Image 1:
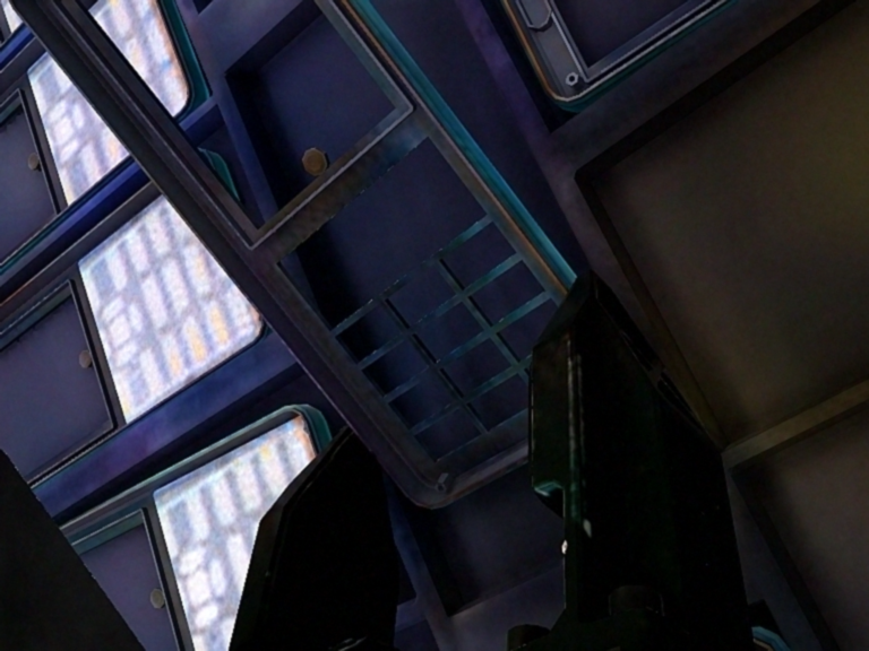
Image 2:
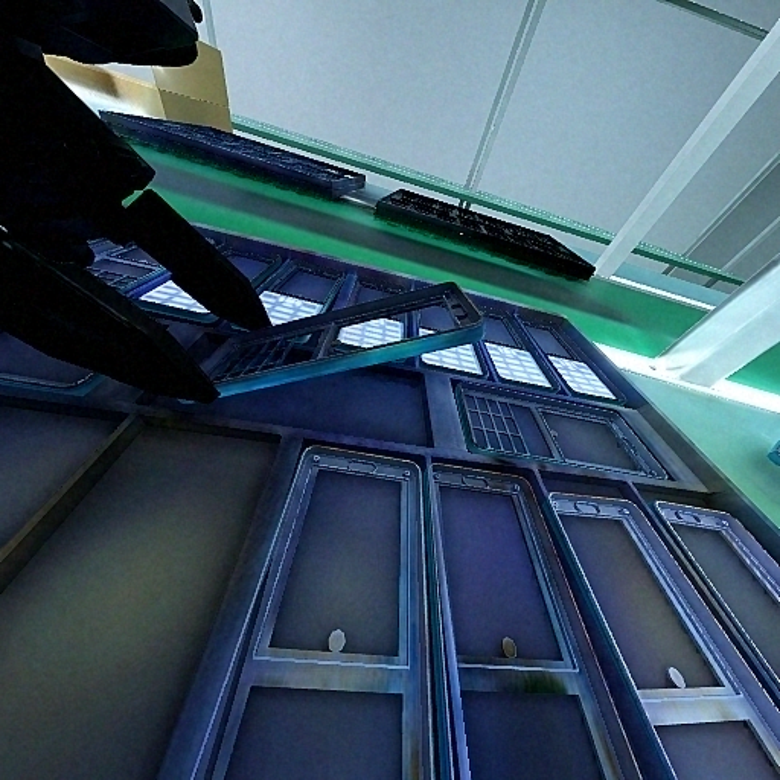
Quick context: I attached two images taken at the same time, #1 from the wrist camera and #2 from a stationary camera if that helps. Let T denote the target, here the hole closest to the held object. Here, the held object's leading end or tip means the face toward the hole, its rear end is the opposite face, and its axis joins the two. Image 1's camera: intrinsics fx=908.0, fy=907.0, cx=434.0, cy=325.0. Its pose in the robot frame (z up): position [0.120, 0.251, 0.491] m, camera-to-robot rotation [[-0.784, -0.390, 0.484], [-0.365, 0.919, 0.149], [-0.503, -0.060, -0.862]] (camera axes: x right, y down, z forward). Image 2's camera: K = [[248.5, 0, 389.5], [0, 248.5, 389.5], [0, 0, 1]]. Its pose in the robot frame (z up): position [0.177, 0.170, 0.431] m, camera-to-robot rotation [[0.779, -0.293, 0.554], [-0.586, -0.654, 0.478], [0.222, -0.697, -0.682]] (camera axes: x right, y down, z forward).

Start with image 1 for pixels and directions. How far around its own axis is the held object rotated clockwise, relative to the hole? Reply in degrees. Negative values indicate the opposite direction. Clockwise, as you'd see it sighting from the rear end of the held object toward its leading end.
-1

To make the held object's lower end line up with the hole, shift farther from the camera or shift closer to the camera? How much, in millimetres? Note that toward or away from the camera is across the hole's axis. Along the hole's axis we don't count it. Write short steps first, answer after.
Image 1: leading end at (326, 171), hole at (423, 247)
Image 2: leading end at (331, 345), hole at (310, 384)
Let g be the gap along the axis, d the offset away from image 1's camera, and s the offset downward in image 1
s ≈ -8.8 mm
In image 1 it looks 20.9 mm out along the axis: 0.53 g + 0.85 d + 0.04 s = 20.9
In image 2 it looks 9.5 mm across the axis (right is positive): 0.86 d - 0.5 s = 9.5
Solving: g = 30.6 mm, d = 5.9 mm
=> 5.9 mm closer

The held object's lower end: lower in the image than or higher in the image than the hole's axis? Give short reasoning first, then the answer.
Leading end at (326, 171), hole at (423, 247)
Gap along the axis ≈ 30.9 mm
Pushed straight in, it lands at (413, 201)
Its miss has a component of 41.8 px up in the image
Scale that way ≈ 4.72 px/mm
Offset = 41.8 / 4.72 = 8.9 mm
=> higher

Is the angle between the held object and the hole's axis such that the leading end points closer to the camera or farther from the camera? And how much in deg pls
16° farther
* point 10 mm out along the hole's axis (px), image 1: (398, 241)
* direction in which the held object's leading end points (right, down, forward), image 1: [0.35, -0.39, 0.85]
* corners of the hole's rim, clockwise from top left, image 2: (128, 403), (205, 330), (425, 372), (435, 448)
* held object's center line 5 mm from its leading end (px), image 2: (327, 336)
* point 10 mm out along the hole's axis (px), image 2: (310, 371)
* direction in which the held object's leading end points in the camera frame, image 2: [0.24, 0.77, 0.59]
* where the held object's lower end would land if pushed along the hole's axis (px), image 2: (328, 390)

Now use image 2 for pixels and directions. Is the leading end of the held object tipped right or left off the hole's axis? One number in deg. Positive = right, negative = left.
+25

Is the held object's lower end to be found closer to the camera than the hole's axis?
yes

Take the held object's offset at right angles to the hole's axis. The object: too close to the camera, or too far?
Too close
